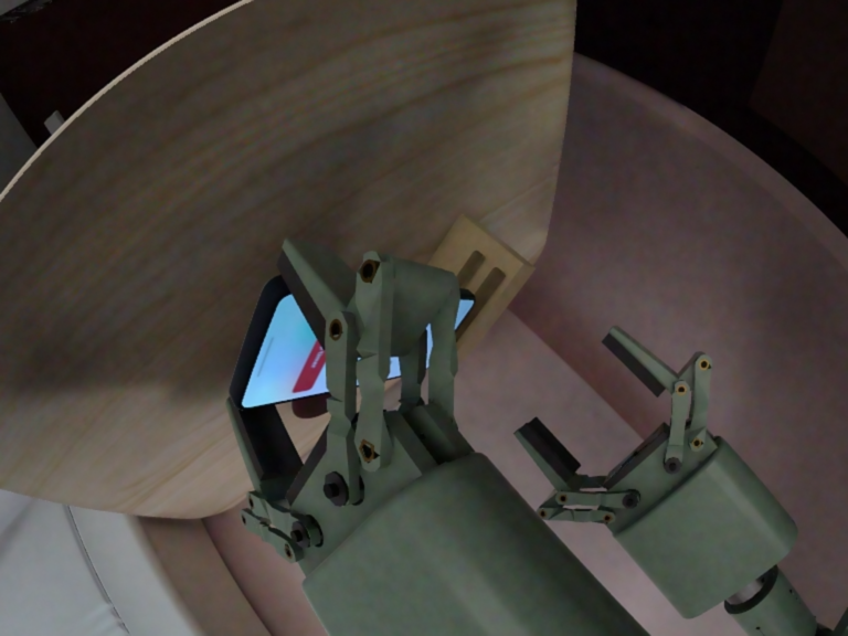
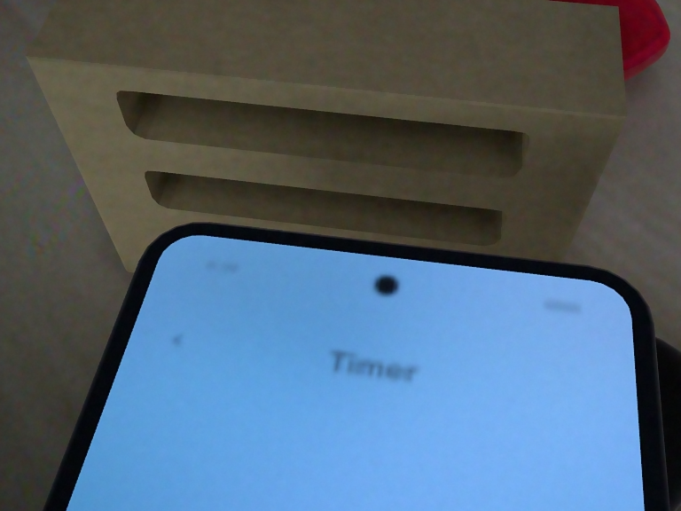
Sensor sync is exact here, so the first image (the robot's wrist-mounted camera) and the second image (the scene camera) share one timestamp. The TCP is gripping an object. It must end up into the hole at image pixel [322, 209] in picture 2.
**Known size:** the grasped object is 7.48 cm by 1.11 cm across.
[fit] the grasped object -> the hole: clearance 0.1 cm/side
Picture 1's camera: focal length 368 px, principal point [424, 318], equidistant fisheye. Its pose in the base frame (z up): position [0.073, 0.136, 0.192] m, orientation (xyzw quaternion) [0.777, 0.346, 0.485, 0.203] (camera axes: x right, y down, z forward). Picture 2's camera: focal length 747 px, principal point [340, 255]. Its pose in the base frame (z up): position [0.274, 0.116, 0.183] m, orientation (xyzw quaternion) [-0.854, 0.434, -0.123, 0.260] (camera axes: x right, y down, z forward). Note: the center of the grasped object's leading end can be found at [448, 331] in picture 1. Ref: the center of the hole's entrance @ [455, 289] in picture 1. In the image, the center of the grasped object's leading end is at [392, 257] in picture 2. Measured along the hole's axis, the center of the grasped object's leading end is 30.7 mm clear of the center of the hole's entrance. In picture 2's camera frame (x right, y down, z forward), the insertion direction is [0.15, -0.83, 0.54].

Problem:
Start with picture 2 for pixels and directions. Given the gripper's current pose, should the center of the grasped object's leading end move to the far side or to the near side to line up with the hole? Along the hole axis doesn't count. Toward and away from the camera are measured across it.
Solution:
Far side

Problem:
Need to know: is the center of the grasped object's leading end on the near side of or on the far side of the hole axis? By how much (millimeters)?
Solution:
Near side, 32.8 mm

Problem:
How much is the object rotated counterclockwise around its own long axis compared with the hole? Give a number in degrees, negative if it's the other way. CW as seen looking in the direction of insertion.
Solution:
1

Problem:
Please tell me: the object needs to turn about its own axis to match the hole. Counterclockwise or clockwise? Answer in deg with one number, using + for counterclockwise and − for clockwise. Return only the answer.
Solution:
-1

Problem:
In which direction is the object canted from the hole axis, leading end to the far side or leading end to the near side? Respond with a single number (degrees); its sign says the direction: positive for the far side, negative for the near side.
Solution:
1

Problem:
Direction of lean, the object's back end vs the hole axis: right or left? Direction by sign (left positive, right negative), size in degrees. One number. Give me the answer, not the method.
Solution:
1

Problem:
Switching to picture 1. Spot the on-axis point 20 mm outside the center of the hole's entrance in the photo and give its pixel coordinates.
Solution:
[441, 288]

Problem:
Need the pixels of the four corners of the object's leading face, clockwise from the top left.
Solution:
[467, 292], [477, 301], [429, 368], [421, 359]

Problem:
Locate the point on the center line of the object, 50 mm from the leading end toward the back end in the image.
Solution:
[407, 335]

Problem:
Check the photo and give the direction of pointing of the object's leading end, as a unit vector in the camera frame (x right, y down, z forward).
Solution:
[0.57, -0.02, 0.82]

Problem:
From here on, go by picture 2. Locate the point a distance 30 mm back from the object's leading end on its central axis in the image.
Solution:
[364, 442]

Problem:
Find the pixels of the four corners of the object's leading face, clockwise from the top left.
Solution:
[179, 213], [623, 264], [605, 301], [192, 252]

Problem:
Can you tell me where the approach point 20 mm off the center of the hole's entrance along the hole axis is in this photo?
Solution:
[305, 288]

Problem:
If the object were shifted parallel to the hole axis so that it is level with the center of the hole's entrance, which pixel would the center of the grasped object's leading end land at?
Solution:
[412, 113]

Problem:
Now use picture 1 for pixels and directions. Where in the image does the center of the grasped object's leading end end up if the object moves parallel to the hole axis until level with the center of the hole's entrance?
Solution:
[468, 330]

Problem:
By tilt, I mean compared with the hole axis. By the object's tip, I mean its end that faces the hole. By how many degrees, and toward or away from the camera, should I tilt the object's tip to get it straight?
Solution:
2 degrees, toward the camera.

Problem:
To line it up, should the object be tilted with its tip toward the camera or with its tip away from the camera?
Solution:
Tilt it 2° with its tip toward the camera.
